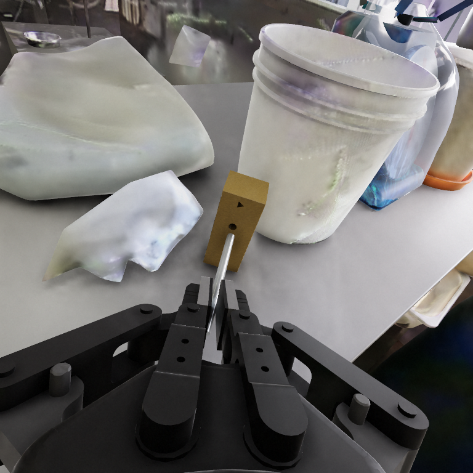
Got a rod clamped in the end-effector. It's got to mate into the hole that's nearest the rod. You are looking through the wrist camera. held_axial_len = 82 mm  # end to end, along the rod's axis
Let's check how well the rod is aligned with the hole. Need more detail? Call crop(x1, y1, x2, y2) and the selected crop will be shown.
crop(160, 200, 260, 300)
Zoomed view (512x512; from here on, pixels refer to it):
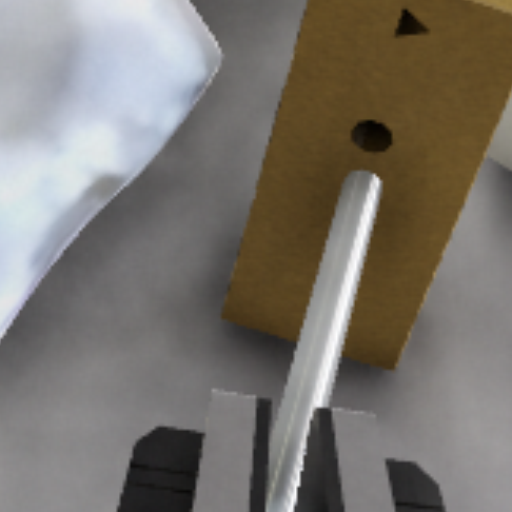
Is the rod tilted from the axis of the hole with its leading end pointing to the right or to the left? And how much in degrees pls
0 deg
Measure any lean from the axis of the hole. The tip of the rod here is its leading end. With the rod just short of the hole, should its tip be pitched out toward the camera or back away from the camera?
Out toward the camera
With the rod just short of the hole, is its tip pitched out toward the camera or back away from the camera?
Back away from the camera
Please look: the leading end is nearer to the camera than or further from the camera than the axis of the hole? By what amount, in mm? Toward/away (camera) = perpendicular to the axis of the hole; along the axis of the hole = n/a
5 mm further
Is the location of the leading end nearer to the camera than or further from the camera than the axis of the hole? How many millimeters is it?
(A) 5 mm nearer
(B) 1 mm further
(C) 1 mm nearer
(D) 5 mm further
D
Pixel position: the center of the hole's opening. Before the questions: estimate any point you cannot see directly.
(371, 136)
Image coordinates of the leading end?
(363, 184)
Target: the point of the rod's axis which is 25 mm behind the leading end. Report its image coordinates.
(330, 304)
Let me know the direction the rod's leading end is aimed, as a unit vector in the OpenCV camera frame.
[0.16, -0.65, 0.74]
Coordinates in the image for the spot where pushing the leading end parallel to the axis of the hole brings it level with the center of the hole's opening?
(370, 159)
